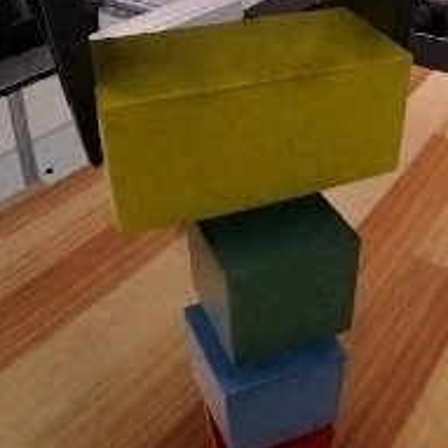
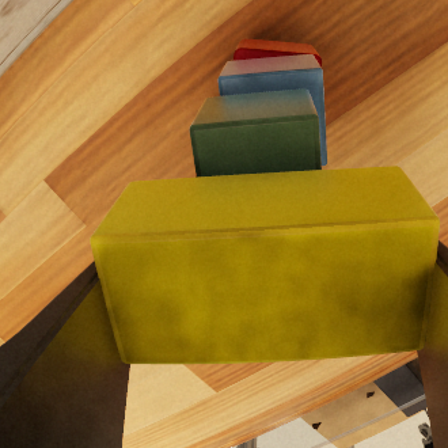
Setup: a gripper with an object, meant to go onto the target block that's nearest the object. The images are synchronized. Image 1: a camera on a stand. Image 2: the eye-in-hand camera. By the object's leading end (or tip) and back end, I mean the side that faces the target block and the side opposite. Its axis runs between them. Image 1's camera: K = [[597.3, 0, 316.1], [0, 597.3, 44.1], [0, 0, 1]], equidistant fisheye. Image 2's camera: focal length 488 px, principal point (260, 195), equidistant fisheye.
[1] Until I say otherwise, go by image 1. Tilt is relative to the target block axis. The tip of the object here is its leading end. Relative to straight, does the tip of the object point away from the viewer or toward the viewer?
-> away
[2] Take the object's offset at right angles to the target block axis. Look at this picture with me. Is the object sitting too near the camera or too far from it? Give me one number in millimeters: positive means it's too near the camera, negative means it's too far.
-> -8.5 mm
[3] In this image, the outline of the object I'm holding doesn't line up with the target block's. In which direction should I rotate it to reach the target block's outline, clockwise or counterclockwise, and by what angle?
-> Counterclockwise, 2°.
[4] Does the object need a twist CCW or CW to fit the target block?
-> It needs a 2° twist CCW.
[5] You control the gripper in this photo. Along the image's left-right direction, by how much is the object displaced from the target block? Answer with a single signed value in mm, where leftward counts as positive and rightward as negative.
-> +4.6 mm
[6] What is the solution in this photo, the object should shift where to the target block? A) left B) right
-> B
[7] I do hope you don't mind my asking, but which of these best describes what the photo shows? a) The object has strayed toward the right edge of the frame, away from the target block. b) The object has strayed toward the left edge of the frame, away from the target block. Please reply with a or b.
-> b
